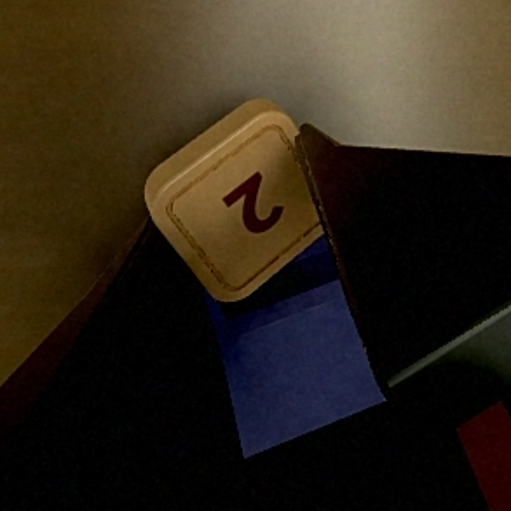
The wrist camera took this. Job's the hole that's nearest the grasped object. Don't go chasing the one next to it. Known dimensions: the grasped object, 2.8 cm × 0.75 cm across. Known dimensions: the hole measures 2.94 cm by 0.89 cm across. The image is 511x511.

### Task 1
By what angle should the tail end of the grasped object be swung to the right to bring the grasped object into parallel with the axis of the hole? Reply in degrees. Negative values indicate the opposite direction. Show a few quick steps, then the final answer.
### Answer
Leading end at (283, 251)
20 mm back along its center line: (229, 175)
If it were straight, that would be at (254, 161)
The difference has a component of 27.8 px to the left
At about 5.79 px/mm, that's 27.8 / 5.79 = 4.8 mm
Its tail end leans asin(4.8 / 20) = 14° that way, so its leading end points to the right
Final answer: +14
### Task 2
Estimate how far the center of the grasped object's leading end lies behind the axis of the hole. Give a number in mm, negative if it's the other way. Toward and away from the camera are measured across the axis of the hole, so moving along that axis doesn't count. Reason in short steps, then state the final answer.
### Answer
Leading end at (283, 251), hole at (285, 282)
Gap along the axis ≈ 13.9 mm
Pushed straight in, it lands at (301, 308)
Its miss has a component of 30.8 px toward the viewer
Scale that way ≈ 3.67 px/mm
Offset = 30.8 / 3.67 = 8.4 mm
Final answer: -8.4
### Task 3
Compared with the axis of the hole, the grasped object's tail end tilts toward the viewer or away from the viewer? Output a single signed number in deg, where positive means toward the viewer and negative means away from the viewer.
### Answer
+1
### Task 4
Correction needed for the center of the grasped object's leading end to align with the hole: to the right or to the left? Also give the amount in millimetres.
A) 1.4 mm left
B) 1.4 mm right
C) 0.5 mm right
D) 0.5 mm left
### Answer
A
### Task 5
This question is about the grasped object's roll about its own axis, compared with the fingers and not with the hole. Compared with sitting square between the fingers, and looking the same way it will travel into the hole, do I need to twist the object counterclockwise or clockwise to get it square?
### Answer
clockwise
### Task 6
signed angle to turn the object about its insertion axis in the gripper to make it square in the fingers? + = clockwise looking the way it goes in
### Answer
+13°
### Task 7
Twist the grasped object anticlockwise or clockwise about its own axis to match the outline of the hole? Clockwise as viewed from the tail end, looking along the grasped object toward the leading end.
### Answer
Clockwise
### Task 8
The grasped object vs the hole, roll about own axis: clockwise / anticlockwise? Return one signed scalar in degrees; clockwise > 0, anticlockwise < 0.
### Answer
-13
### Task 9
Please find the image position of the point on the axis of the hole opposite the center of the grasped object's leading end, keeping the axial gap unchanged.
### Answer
(267, 227)
